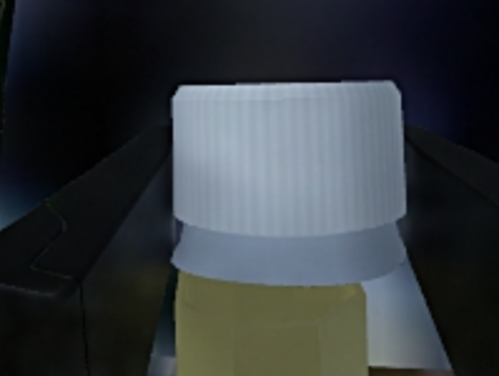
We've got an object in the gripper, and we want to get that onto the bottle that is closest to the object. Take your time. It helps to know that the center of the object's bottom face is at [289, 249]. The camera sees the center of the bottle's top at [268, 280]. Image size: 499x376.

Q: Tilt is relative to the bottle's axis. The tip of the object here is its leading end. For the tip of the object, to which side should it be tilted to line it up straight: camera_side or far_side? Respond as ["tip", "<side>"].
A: ["tip", "far_side"]
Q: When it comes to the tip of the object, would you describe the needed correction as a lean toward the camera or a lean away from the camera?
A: Away
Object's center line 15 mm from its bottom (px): [287, 154]
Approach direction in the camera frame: [0.02, 1.00, 0.04]
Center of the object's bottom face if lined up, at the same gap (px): [268, 248]
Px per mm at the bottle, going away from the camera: 2.8
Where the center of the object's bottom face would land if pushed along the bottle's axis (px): [290, 281]
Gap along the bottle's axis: 5.2 mm
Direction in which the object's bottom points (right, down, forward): [0.02, 1.00, -0.09]
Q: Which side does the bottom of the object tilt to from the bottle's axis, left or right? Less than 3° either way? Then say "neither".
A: neither
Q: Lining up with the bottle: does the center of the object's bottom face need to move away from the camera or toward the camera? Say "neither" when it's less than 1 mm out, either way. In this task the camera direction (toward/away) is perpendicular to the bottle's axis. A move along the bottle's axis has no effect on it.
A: neither
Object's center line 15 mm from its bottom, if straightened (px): [288, 156]
